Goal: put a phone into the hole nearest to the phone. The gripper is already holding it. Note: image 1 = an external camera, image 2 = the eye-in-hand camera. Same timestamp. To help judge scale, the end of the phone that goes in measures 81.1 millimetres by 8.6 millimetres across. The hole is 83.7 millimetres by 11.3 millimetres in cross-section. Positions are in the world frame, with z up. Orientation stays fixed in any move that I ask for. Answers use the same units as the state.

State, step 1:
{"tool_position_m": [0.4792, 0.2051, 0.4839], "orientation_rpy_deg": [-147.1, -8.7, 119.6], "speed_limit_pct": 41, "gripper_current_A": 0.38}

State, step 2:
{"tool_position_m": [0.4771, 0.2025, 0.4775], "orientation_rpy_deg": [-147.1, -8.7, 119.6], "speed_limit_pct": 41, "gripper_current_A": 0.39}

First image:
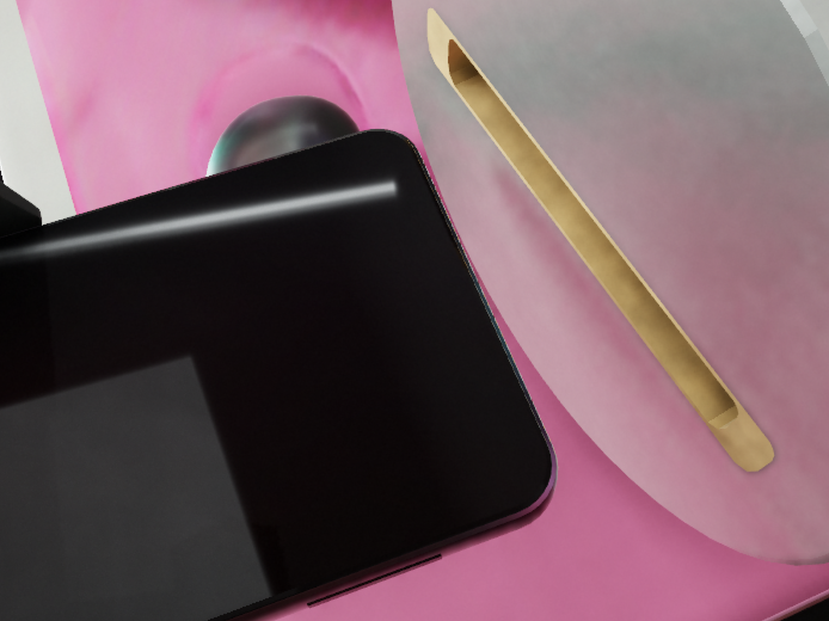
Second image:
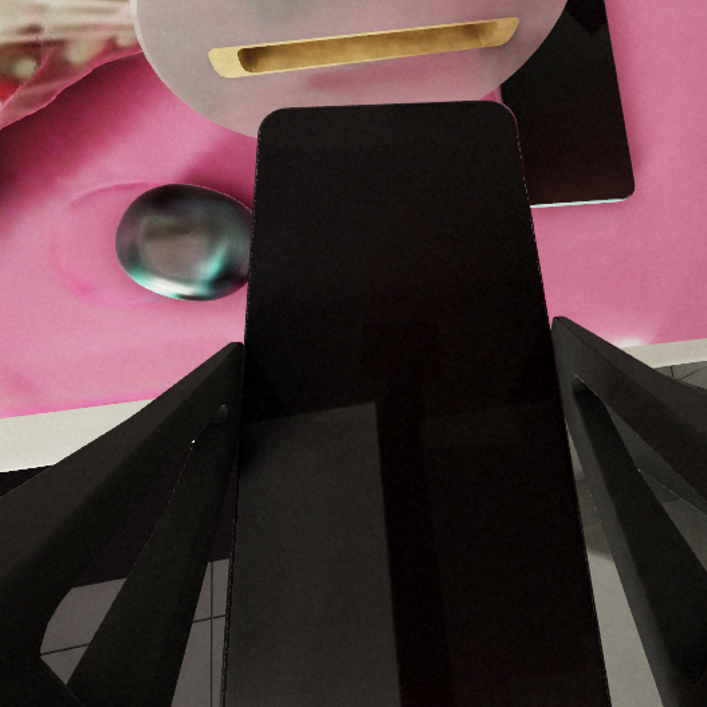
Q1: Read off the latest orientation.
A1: [-147.1, -8.7, 119.6]
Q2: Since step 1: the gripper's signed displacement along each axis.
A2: [-0.0021, -0.0026, -0.0064]
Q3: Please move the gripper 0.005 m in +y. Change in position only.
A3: [0.0000, 0.0050, 0.0000]
